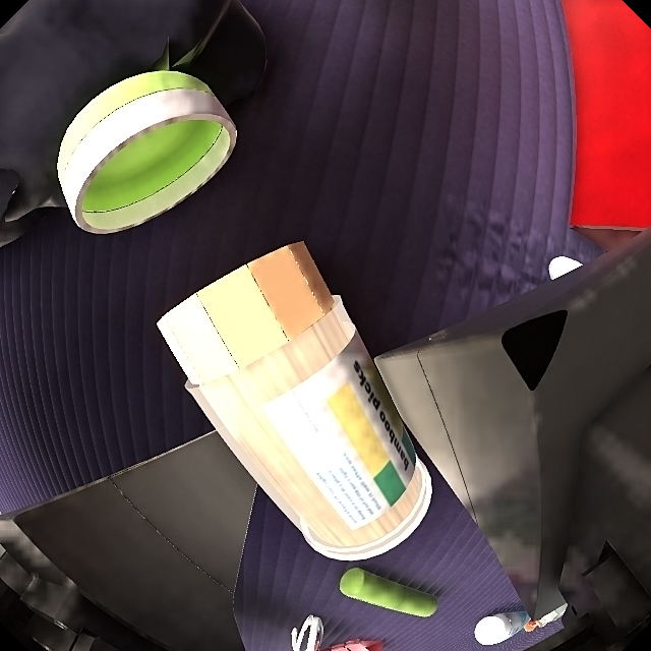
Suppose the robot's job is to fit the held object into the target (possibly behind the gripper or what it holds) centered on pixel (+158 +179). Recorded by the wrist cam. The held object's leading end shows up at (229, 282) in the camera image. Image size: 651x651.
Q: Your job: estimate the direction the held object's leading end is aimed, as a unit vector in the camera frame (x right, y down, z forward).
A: [-0.46, -0.86, -0.21]
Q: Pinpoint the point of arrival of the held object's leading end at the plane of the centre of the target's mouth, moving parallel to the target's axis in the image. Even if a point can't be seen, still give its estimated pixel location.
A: (168, 176)
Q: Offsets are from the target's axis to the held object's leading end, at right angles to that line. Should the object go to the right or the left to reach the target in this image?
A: The left
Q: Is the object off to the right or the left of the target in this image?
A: The right
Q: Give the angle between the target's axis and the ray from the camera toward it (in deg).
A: 63°
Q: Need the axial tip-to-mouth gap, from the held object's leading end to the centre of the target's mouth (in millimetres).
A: 31.9 mm
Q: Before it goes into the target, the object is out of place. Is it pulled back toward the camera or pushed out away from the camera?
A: Pushed out
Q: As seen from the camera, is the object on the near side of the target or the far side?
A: far
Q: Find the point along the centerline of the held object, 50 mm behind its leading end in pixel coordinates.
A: (326, 445)
